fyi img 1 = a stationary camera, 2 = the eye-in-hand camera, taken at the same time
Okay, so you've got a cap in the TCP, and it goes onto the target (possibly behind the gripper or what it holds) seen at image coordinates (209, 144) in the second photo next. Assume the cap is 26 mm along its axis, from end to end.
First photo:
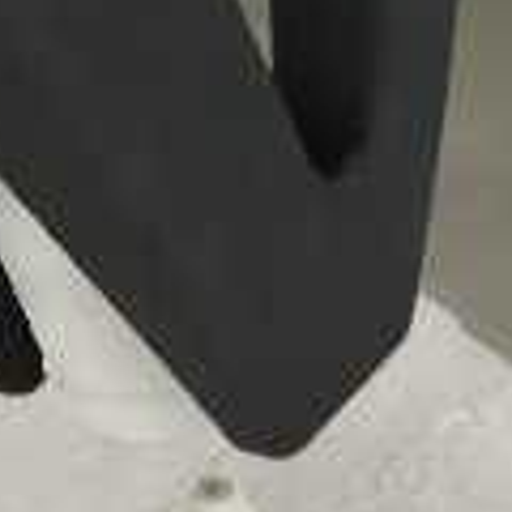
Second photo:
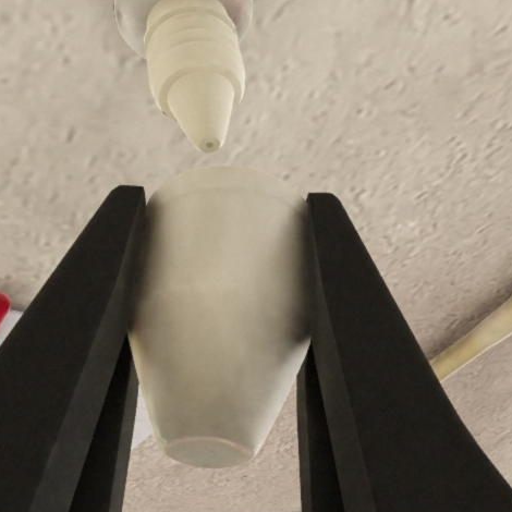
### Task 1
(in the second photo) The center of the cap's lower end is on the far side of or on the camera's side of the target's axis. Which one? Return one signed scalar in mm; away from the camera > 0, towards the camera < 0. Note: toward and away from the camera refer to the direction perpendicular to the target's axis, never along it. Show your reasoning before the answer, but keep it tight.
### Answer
The second photo: leading end at (229, 221), target at (209, 144)
The first photo: leading end at (203, 350), target at (213, 489)
Let g be the gap along the axis, d the offset away from the second photo's camera, and s the offset to the right in the second photo
s ≈ 0.3 mm
In the second photo it looks 9.1 mm out along the axis: 0.72 g + 0.7 d = 9.1
In the first photo it looks 8.7 mm out along the axis: 0.72 g - 0.6 d - 0.35 s = 8.7
Solving: g = 12.4 mm, d = 0.2 mm
Final answer: 0.2

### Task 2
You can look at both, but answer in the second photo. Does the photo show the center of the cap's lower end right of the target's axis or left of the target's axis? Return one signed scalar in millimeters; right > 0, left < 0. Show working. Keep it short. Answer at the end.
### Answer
Leading end at (229, 221), target at (209, 144)
Gap along the axis ≈ 12.5 mm
Pushed straight on, it lands at (212, 145)
Its miss has a component of 2.2 px right
Scale that way ≈ 7.85 px/mm
Offset = 2.2 / 7.85 = 0.3 mm
Final answer: 0.3

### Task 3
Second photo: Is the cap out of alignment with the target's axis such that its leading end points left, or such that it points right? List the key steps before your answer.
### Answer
Leading end at (229, 221)
20 mm back along its center line: (214, 389)
If it were straight, that would be at (267, 384)
The difference has a component of 53.2 px left
At about 10.62 px/mm, that's 53.2 / 10.62 = 5.0 mm
Its rear end leans asin(5.0 / 20) = 14° that way, so its leading end points right
Final answer: right

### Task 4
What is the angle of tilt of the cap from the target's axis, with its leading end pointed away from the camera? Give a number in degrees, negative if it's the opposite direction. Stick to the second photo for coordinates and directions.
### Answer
2
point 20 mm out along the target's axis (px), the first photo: (190, 247)
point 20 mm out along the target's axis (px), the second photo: (239, 275)
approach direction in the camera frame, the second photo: [-0.22, -0.66, 0.72]
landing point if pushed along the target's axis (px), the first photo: (216, 492)

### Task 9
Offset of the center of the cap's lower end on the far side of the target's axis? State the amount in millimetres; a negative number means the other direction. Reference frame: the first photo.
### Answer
-0.3
